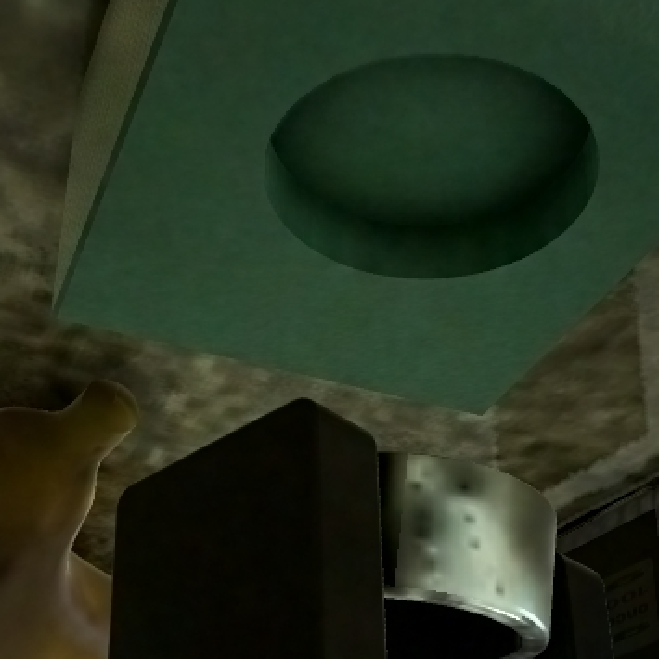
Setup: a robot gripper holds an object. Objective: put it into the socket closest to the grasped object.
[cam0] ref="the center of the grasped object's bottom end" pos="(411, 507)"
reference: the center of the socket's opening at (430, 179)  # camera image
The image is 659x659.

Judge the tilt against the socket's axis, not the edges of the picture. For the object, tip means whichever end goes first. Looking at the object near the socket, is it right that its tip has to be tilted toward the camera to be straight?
No

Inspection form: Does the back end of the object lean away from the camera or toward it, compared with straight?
The back end leans 5° away from the camera.

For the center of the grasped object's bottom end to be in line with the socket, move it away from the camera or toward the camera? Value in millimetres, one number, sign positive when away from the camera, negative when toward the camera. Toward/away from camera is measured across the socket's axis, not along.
-4.5

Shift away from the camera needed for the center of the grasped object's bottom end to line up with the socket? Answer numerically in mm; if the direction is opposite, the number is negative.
-4.5

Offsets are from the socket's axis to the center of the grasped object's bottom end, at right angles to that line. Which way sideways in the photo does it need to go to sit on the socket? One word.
right

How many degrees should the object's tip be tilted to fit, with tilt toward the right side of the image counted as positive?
-6°

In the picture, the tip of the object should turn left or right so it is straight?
left
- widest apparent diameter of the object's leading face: 290 px
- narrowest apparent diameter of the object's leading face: 103 px
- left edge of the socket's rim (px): (264, 184)
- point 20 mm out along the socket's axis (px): (434, 370)
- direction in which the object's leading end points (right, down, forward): [0.10, -0.94, 0.33]
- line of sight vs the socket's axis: 50 deg
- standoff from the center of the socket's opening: 30.5 mm
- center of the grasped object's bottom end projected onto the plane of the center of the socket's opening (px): (407, 212)
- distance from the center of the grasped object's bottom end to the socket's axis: 4.9 mm
